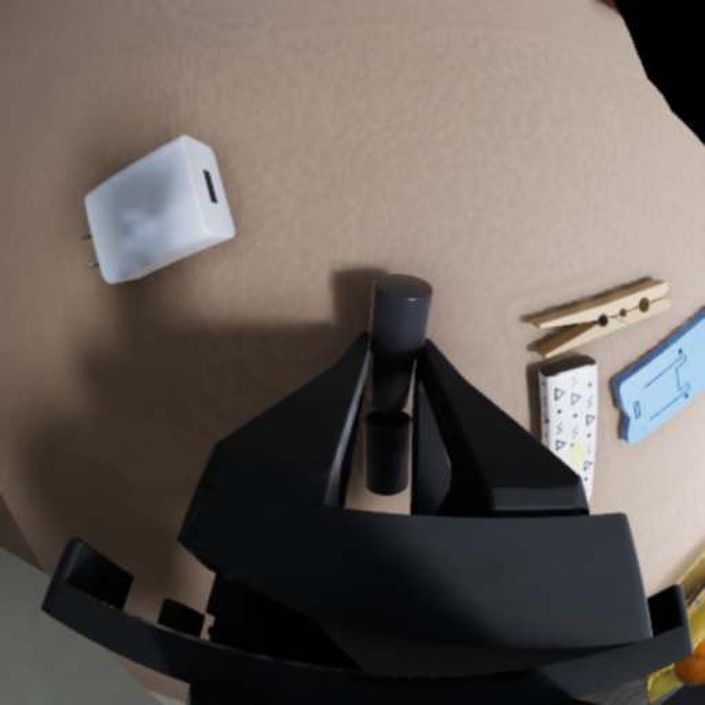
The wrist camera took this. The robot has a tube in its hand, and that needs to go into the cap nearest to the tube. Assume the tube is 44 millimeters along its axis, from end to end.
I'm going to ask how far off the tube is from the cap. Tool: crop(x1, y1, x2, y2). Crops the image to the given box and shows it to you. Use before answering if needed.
crop(260, 260, 470, 470)
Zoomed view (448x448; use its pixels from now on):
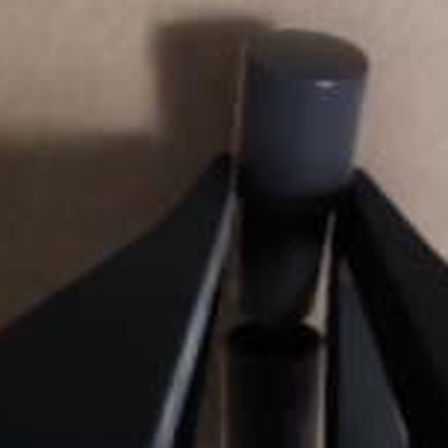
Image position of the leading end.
(274, 298)
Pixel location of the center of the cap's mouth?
(272, 338)
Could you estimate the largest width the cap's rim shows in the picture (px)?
92
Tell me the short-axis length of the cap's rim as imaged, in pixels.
41
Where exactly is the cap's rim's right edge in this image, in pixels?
(318, 338)
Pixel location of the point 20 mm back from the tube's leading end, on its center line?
(288, 197)
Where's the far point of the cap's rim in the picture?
(272, 318)
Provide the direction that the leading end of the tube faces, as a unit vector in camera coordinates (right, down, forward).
[-0.05, 0.83, 0.56]
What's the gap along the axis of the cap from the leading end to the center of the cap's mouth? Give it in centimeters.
0.7 cm
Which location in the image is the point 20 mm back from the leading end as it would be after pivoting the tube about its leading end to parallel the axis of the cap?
(274, 181)
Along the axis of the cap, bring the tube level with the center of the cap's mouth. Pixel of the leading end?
(273, 338)
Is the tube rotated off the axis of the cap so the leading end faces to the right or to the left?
left
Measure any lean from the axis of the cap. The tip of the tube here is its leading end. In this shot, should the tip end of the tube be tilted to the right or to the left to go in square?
It should be tilted to the right.
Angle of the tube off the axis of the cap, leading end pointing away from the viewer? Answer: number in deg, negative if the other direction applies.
+17
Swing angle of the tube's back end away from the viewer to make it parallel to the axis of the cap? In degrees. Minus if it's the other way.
+17
